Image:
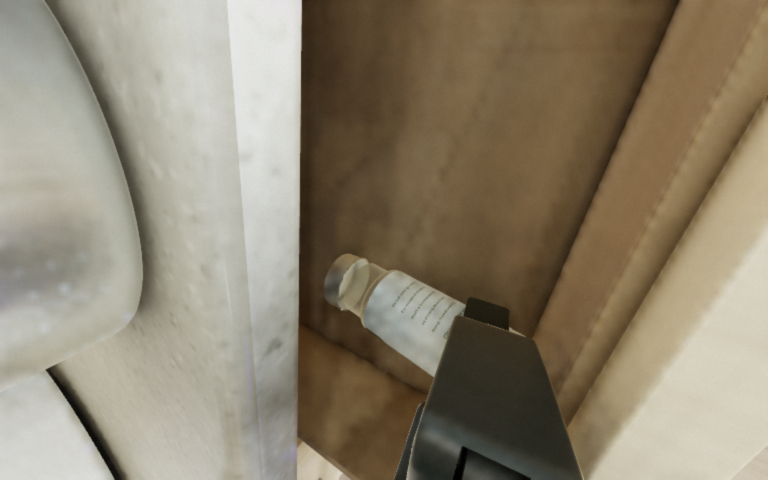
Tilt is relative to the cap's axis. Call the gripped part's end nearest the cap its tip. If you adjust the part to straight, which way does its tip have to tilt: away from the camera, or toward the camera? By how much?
Toward the camera, 6.6 degrees
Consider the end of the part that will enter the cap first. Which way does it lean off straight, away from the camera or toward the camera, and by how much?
Away from the camera, 6.6°
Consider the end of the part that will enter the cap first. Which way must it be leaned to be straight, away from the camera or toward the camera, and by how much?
Toward the camera, 6.6°
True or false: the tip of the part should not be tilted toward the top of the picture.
True
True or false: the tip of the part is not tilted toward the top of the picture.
False
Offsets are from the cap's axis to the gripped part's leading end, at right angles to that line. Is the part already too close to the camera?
Yes
